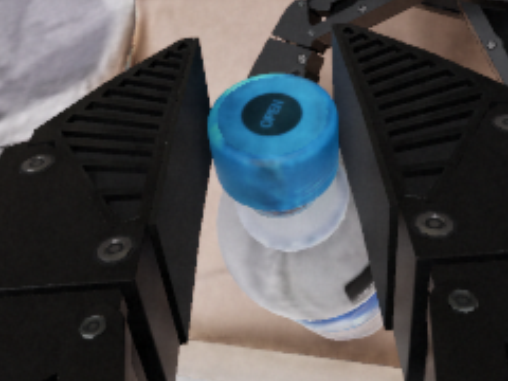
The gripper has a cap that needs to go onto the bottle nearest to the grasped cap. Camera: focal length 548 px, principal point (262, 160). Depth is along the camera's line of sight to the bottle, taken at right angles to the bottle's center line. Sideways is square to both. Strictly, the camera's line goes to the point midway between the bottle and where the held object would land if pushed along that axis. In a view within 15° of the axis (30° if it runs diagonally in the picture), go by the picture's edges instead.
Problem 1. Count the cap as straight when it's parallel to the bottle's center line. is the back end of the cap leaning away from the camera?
yes

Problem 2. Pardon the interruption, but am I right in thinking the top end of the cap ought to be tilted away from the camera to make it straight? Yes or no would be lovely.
No

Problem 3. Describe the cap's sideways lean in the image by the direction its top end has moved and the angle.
Right, 14.7°

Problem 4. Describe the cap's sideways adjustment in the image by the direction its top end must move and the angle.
Left, 14.7°
